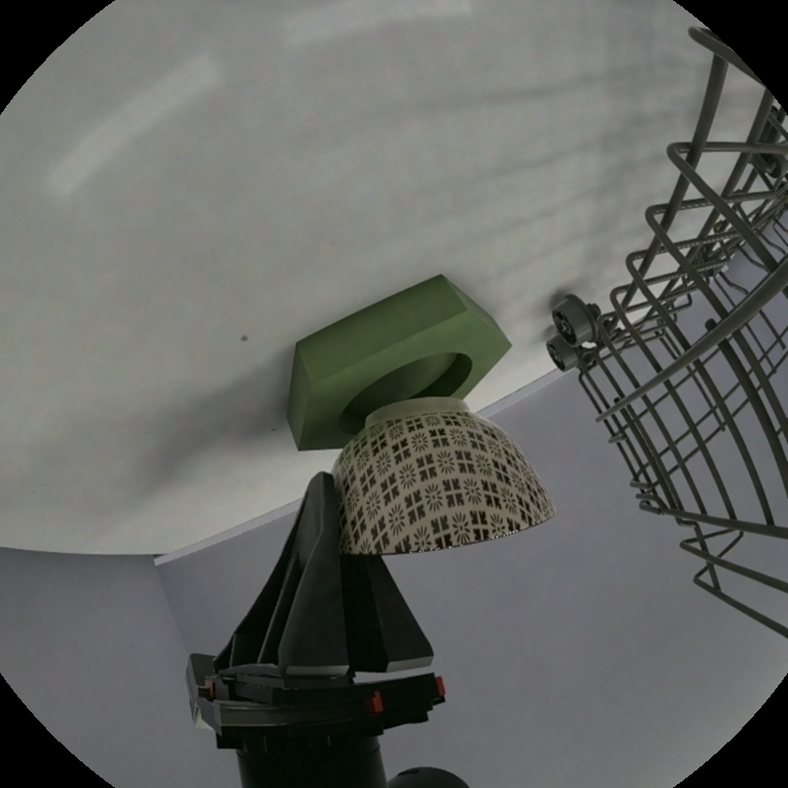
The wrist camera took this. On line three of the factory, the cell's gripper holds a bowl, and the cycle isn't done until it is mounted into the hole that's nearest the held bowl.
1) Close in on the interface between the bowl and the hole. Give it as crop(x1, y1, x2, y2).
crop(260, 280, 540, 560)
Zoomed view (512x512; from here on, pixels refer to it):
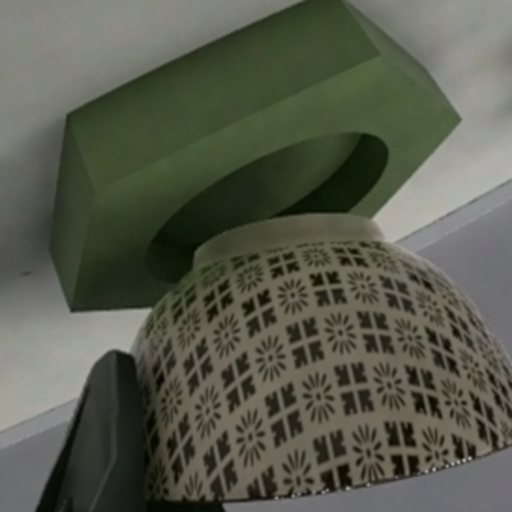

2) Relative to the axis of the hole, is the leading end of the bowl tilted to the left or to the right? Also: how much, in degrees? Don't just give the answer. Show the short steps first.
Leading end at (288, 244)
50 mm back along its center line: (313, 422)
If it were straight, that would be at (370, 404)
The difference has a component of 59.1 px to the left
At about 3.77 px/mm, that's 59.1 / 3.77 = 15.7 mm
Its tail end leans asin(15.7 / 50) = 18° that way, so its leading end points to the right
So: right, 18 deg

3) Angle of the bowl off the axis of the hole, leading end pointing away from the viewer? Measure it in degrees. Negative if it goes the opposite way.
-1

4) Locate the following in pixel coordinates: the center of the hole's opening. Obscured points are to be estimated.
(271, 216)

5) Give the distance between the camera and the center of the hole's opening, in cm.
17.5 cm

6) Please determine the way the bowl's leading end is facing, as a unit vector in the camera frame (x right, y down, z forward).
[-0.12, -0.94, 0.33]

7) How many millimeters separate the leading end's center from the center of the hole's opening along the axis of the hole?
9.6 mm

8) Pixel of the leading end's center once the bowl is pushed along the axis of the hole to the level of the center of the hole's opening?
(273, 215)

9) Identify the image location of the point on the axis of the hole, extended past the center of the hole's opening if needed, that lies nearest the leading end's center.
(286, 245)

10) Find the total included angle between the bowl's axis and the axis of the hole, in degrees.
18 deg
